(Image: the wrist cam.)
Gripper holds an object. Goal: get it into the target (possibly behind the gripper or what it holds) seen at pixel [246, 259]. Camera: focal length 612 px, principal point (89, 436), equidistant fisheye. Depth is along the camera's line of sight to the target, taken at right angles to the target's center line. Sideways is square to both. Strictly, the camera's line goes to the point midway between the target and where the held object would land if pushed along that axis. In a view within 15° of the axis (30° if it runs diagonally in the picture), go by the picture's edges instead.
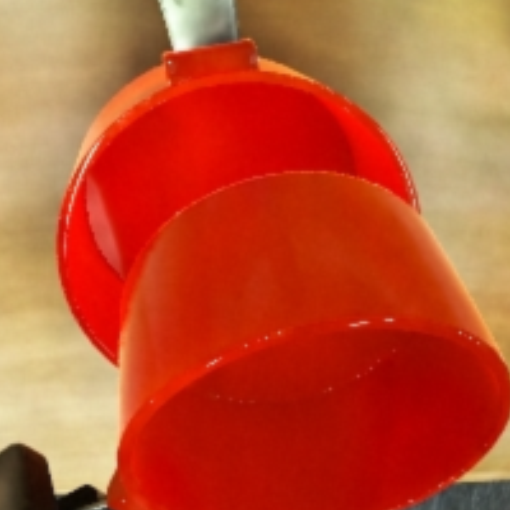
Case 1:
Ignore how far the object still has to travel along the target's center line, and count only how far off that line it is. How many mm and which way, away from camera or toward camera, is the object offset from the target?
5.2 mm away from the camera.
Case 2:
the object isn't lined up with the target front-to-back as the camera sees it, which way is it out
back, away from the camera
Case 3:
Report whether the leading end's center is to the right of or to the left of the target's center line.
right
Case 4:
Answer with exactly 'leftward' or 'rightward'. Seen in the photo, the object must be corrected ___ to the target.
leftward
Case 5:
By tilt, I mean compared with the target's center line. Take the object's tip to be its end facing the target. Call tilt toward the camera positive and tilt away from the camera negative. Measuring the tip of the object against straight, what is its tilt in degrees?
+15°
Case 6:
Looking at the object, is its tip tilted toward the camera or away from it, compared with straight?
toward
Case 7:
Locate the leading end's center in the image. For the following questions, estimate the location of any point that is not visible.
(284, 303)
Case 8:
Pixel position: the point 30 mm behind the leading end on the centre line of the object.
(319, 445)
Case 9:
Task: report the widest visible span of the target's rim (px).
346 px
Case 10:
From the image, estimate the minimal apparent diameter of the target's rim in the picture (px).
312 px
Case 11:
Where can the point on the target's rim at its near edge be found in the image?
(172, 96)
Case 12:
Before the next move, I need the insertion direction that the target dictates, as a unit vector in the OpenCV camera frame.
[0.05, -0.68, 0.73]
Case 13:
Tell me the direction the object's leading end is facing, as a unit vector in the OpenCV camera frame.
[0.00, -0.85, 0.53]
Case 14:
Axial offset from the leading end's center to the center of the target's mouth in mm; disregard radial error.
11.0 mm
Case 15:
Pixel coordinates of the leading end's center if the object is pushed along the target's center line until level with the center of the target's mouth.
(272, 274)
